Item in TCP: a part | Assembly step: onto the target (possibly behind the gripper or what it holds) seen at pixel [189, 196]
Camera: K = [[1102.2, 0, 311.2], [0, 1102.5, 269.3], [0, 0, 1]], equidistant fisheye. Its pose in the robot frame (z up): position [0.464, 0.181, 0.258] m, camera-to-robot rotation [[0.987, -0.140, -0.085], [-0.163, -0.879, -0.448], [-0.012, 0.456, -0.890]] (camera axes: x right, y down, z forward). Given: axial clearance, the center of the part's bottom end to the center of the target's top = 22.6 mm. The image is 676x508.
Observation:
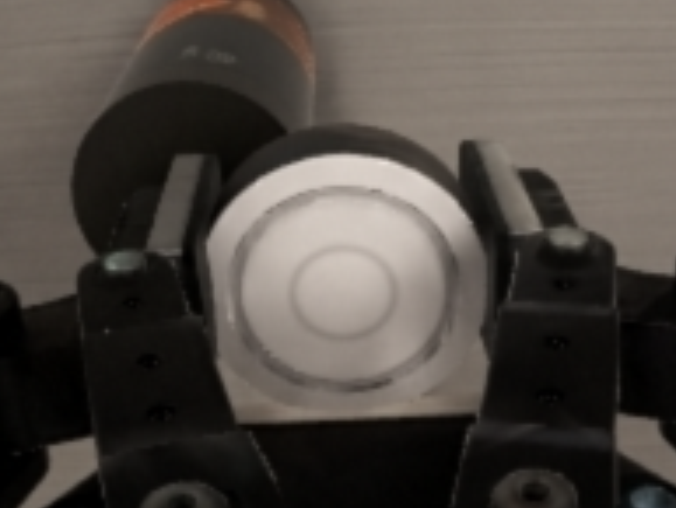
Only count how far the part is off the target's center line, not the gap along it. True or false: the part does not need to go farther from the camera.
False

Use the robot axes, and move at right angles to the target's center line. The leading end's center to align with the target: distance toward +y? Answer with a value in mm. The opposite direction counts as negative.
3.5

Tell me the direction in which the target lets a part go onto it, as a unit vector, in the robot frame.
[0.00, 0.00, -1.00]

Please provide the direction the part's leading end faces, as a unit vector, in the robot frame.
[0.00, 0.00, -1.00]

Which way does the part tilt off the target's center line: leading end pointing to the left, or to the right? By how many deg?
0.2° right

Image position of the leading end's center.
(342, 253)

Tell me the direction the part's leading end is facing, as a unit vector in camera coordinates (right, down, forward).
[0.02, -0.46, 0.89]

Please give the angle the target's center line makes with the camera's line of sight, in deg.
24.3

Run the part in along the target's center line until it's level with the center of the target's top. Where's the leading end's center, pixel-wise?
(341, 193)

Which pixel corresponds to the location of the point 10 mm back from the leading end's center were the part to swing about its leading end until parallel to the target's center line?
(343, 285)

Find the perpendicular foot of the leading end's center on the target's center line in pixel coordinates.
(172, 256)
